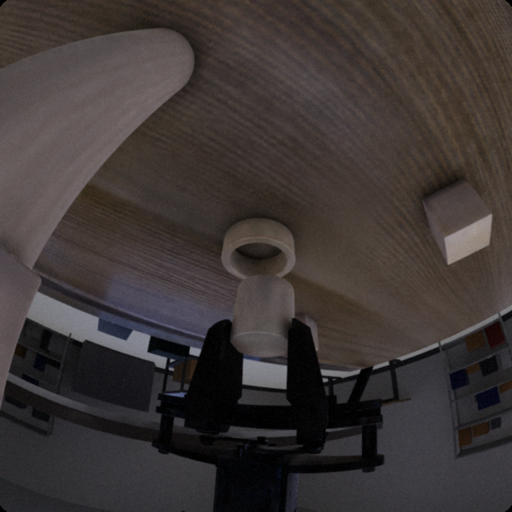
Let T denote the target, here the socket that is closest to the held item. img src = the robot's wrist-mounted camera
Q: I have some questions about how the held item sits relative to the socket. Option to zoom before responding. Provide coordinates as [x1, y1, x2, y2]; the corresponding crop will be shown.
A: [200, 200, 370, 370]
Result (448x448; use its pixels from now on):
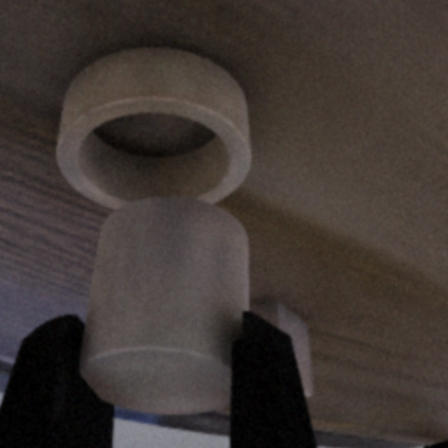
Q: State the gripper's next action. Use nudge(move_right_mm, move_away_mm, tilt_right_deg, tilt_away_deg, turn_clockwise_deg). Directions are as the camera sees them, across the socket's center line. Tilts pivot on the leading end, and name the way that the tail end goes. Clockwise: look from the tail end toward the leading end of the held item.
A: nudge(-4.6, 0.0, 3, 6, 0)
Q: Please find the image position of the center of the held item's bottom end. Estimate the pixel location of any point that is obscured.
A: (174, 242)
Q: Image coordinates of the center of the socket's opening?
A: (153, 165)
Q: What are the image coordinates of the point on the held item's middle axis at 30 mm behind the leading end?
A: (162, 382)
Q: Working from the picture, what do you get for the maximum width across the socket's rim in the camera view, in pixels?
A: 152 px
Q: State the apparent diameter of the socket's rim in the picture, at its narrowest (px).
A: 92 px
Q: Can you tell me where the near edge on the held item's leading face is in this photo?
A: (176, 195)
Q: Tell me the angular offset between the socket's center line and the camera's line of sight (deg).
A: 53°
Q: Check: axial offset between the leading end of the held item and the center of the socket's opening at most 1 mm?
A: no
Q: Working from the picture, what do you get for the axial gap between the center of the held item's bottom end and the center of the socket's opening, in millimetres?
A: 19.0 mm
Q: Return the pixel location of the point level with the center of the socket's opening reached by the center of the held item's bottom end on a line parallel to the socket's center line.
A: (174, 165)
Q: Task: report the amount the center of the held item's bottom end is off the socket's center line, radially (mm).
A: 4.6 mm
